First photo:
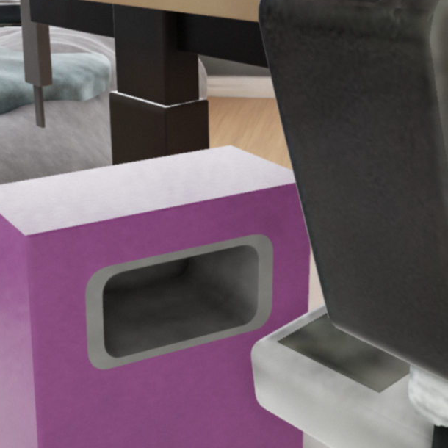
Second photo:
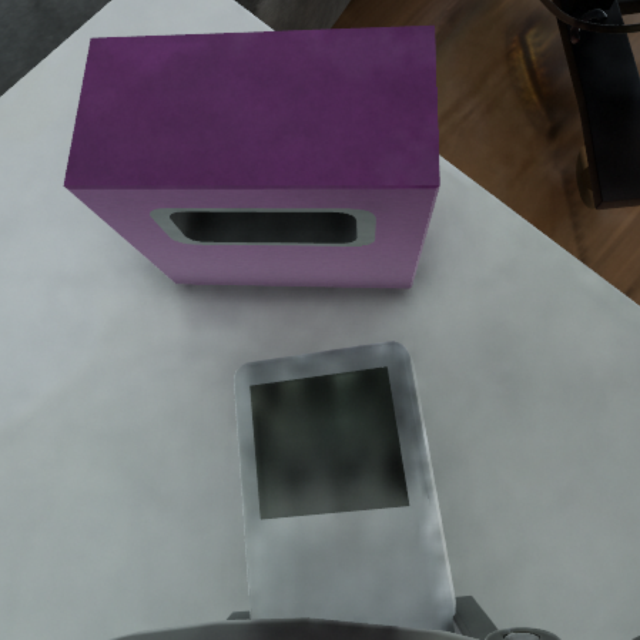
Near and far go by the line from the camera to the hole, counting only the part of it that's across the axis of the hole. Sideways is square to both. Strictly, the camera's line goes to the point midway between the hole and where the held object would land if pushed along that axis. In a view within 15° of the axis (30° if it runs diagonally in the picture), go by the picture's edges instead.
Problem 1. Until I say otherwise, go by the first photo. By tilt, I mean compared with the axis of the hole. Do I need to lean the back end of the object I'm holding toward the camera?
Yes.
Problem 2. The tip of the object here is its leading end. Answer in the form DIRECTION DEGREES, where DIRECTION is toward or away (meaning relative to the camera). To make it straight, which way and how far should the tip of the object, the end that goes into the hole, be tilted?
away 6
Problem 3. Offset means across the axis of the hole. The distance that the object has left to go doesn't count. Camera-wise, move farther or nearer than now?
Nearer
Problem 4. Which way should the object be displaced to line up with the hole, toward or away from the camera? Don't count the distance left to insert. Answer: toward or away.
toward
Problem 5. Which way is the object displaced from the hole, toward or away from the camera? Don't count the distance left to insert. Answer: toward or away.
away
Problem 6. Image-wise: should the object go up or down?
Down
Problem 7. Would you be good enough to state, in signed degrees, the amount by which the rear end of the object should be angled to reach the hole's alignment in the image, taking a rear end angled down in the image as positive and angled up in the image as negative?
+7°
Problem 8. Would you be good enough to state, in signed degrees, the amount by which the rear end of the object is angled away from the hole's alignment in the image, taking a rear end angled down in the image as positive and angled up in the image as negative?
-7°
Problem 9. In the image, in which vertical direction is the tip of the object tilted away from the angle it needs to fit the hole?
Down
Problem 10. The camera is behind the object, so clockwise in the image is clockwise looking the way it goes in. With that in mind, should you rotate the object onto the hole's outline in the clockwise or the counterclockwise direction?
Rotate it in the clockwise direction.
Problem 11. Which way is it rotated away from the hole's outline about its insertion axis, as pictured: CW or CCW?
CCW
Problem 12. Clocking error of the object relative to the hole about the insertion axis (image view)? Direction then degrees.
CCW 8 deg
